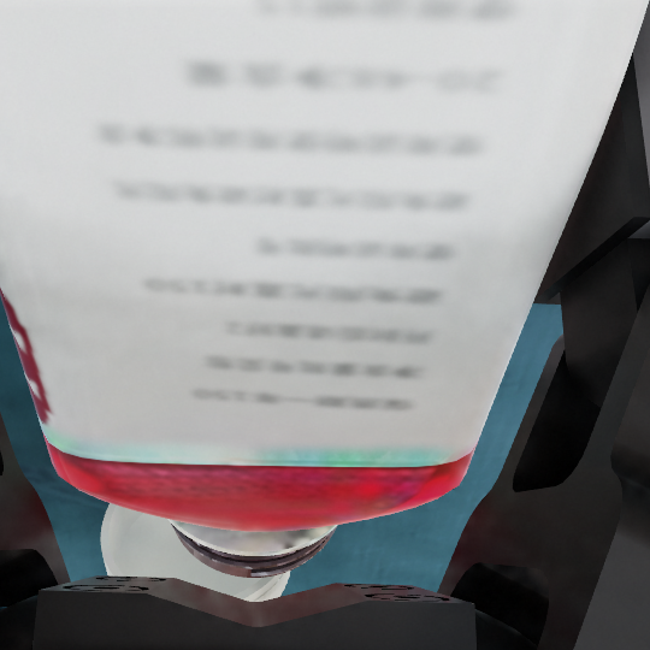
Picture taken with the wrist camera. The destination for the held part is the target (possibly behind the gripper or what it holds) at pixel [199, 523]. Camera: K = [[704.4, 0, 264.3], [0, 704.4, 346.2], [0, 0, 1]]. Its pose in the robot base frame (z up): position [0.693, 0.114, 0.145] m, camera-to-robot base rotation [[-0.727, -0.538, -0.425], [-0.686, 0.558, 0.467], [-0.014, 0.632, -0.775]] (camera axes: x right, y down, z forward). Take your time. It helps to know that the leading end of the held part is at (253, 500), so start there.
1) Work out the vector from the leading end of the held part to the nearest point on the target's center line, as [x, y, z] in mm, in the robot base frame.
[8.5, 7.3, -0.5]

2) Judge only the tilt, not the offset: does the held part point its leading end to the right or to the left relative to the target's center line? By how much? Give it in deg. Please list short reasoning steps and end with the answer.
Leading end at (253, 500)
50 mm back along its center line: (259, 322)
If it were straight, that would be at (263, 304)
The difference has a component of 4.4 px to the left
At about 6.28 px/mm, that's 4.4 / 6.28 = 0.7 mm
Its back end leans asin(0.7 / 50) = 1° that way, so its leading end points to the right
So: Right, 1°

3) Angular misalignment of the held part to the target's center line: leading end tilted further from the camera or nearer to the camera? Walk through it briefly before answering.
Leading end at (253, 500)
50 mm back along its center line: (259, 322)
If it were straight, that would be at (263, 304)
The difference has a component of 16.8 px nearer to the camera
At about 3.79 px/mm, that's 16.8 / 3.79 = 4.4 mm
Its back end leans asin(4.4 / 50) = 5° that way, so its leading end points further from the camera
So: Further

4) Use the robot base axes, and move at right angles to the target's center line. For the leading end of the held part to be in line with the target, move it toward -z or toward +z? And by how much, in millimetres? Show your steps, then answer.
Move to the right ≈ -11.2 mm, along [-0.76, -0.65, -0.05]
Move further from the camera ≈ 1.0 mm, along [0.04, 0.03, -1.00]
z: -11.2 × -0.05 + 1.0 × -1.0 = -0.4 mm
So: -z, 0.4 mm

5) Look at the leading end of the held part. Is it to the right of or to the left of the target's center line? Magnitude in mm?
Right, 11.2 mm

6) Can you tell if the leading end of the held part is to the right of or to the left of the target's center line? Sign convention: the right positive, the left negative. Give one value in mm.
11.2
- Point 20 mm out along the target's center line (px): (198, 461)
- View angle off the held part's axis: 33°
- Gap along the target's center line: 9.0 mm
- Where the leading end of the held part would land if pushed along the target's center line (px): (251, 527)
